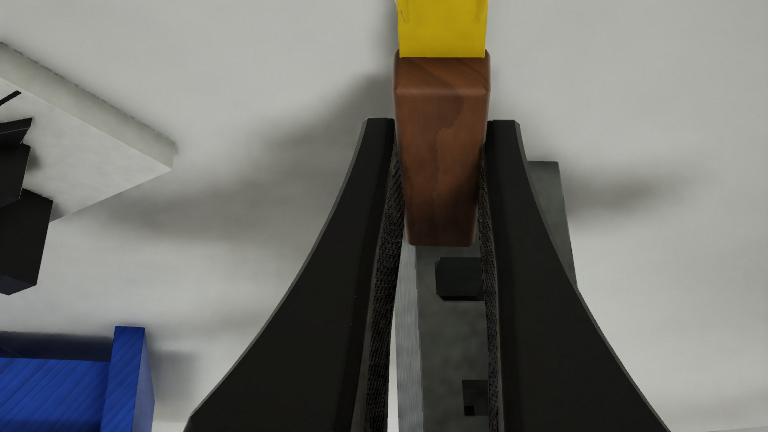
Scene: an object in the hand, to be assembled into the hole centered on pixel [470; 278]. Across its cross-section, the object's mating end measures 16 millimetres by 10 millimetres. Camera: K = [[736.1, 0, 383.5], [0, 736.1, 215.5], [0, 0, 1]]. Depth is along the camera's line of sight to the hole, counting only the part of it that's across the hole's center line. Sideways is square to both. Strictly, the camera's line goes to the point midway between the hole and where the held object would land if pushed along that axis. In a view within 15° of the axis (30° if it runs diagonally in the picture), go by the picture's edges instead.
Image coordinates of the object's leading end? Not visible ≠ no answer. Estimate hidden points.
[440, 229]
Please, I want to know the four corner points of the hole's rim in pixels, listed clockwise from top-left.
[434, 256], [503, 257], [508, 301], [436, 300]
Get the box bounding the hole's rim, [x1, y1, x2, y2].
[434, 256, 508, 301]
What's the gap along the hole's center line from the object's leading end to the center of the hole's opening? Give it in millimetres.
11 mm
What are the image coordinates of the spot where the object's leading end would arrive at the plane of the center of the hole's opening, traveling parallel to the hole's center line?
[434, 247]
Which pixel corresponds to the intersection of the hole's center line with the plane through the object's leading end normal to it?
[479, 261]
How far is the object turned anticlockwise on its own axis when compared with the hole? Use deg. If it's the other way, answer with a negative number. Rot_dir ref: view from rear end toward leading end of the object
-5
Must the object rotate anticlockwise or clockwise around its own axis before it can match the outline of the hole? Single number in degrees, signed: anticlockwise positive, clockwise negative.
5
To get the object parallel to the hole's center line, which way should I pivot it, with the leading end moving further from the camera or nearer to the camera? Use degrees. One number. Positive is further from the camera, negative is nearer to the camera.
-4
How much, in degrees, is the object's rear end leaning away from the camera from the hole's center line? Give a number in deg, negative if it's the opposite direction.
-4
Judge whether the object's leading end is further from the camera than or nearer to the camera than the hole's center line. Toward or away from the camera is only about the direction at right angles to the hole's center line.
Further
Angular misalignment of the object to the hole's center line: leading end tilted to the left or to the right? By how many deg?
8 degrees right
